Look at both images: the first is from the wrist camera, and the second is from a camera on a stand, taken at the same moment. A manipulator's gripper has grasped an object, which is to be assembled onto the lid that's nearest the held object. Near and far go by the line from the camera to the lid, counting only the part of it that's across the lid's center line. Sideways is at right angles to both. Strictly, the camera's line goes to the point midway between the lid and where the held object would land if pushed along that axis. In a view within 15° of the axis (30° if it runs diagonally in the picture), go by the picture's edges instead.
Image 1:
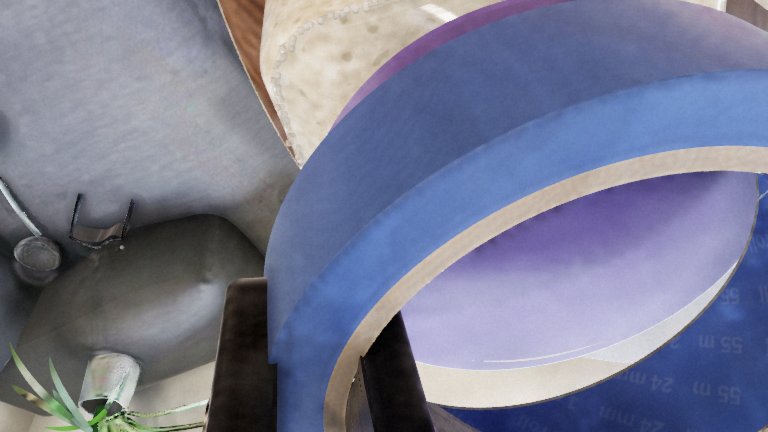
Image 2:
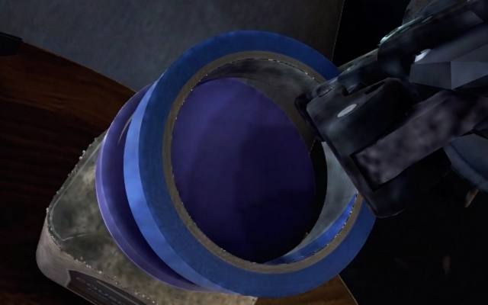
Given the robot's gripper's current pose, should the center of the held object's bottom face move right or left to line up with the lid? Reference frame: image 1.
Right

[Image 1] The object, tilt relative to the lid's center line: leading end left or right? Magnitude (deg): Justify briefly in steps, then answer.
Leading end at (545, 279)
20 mm back along its center line: (595, 371)
If it were straight, that would be at (583, 381)
The difference has a component of 14.8 px right
At about 6.8 px/mm, that's 14.8 / 6.8 = 2.2 mm
Its tail end leans asin(2.2 / 20) = 6° that way, so its leading end points left
So: 6 deg left

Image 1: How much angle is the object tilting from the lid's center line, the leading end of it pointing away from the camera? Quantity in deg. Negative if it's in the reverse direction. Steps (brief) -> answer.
If it were straight, the object would be seen about 55° from end-on
It's seen about 50° from end-on
Its tail end leans 55 - 50 = 5° toward the camera, so its leading end points away from the camera
So: 5

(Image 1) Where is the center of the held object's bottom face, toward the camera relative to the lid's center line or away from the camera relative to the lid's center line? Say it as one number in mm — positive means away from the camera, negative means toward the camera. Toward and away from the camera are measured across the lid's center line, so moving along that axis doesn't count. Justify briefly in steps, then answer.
Image 1: leading end at (545, 279), lid at (543, 253)
Image 2: leading end at (245, 168), lid at (216, 172)
Let g be the gap along the axis, d the offset away from image 1's camera, and s the offset to the right in image 1
s ≈ -1.4 mm
In image 1 it looks 4.5 mm out along the axis: 0.79 g + 0.61 d = 4.5
In image 2 it looks 6.6 mm across the axis (down is positive): -0.89 d + 0.46 s = 6.6
Solving: g = 12.0 mm, d = -8.1 mm
So: -8.1

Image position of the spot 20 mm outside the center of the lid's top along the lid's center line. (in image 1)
(575, 337)

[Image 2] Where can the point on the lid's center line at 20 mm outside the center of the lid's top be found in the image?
(233, 157)

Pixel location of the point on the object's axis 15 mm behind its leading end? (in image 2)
(261, 162)

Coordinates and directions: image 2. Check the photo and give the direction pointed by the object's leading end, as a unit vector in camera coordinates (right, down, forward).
[-0.40, 0.18, 0.90]

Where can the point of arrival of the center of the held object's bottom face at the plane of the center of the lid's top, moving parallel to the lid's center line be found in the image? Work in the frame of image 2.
(235, 177)

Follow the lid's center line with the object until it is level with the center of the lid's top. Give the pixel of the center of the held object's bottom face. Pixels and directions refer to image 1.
(527, 230)
